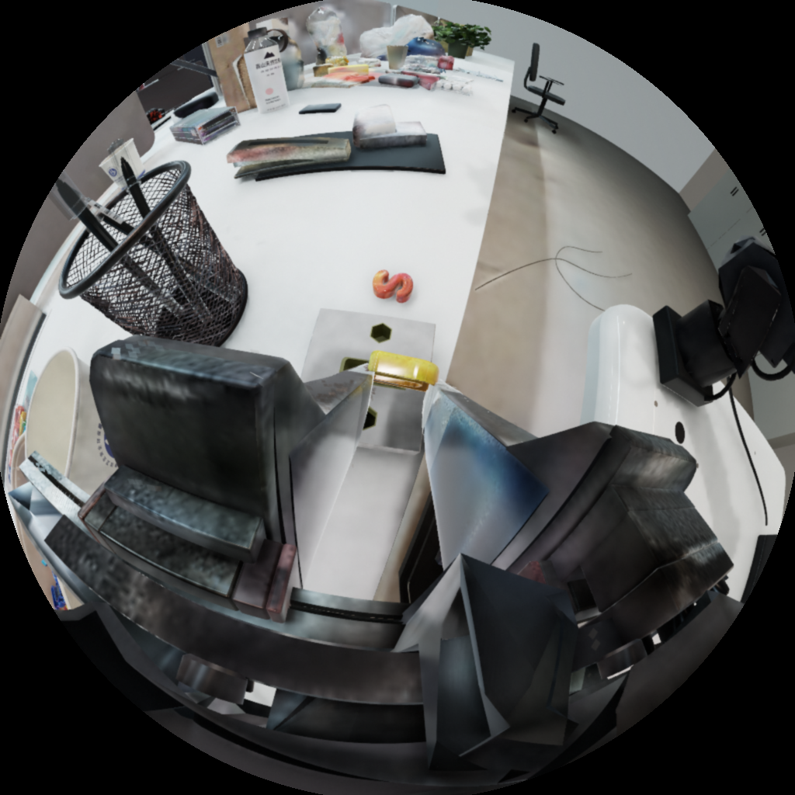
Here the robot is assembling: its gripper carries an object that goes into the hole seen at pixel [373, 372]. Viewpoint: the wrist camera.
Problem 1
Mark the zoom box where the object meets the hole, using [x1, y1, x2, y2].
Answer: [320, 290, 520, 490]
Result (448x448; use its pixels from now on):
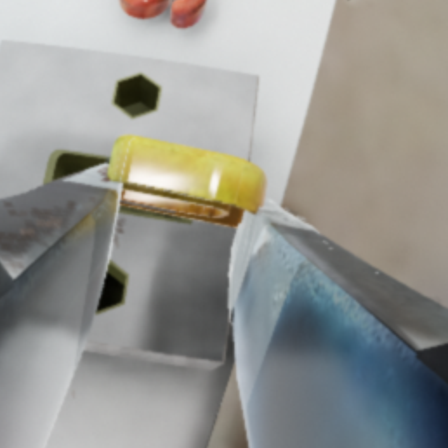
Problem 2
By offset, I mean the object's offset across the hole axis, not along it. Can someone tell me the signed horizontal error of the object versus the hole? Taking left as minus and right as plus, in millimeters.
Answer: +10.9 mm
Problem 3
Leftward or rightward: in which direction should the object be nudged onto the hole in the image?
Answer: Leftward
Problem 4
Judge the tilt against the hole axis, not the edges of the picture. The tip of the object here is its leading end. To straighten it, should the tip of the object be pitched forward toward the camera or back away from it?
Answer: The tip should be pitched forward toward the camera.
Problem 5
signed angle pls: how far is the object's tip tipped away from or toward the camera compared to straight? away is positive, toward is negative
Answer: +9°
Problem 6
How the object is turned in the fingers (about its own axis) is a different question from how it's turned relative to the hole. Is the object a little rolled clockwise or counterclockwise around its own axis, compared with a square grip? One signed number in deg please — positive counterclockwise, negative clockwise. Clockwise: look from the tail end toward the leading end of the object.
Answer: 0
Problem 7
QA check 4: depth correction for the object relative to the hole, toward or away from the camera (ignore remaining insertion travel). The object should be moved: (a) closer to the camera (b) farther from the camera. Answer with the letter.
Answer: b
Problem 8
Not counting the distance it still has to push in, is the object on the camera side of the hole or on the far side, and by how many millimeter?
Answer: On the camera side, 7.6 mm.
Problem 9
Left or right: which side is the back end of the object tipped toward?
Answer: Right
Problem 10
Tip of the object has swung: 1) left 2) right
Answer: 1
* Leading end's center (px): [178, 195]
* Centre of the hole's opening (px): [119, 185]
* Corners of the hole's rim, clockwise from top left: [58, 151], [190, 172], [183, 220], [47, 199]
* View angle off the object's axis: 12 degrees
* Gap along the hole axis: 16.2 mm
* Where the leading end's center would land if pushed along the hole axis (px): [173, 222]
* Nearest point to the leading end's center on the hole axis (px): [116, 153]
